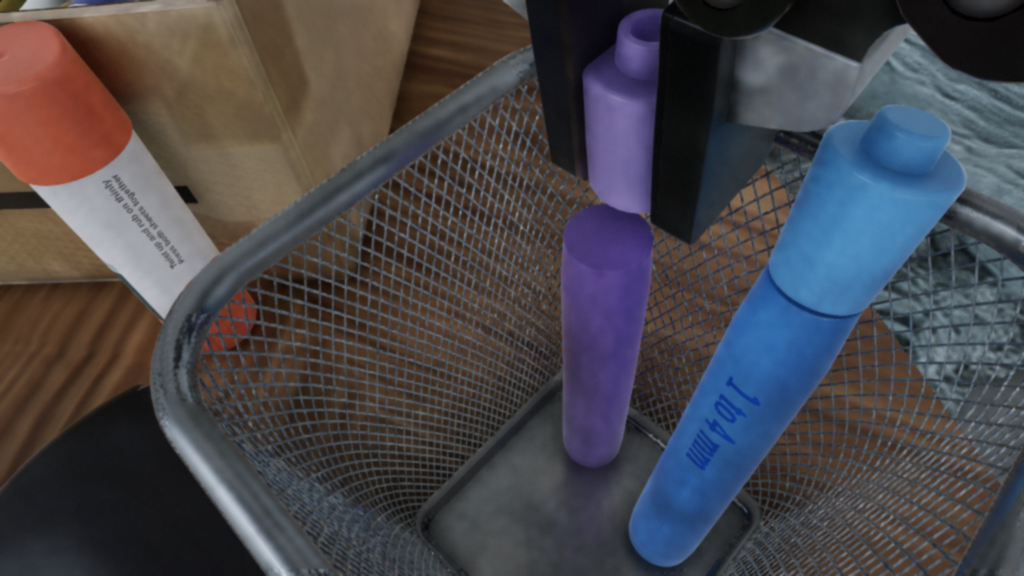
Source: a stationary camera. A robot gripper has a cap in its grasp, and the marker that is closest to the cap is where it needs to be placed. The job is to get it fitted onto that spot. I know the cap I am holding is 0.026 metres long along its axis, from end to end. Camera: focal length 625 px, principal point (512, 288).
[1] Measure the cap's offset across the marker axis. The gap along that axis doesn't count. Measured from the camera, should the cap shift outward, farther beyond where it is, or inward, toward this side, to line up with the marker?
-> Inward

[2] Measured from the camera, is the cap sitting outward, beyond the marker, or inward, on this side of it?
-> Outward

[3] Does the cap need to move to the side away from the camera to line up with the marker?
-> No

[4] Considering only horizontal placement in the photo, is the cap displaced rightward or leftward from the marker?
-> It's displaced rightward.

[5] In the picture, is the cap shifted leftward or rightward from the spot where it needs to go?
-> It's shifted rightward.

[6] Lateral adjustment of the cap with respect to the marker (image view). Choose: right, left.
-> Left
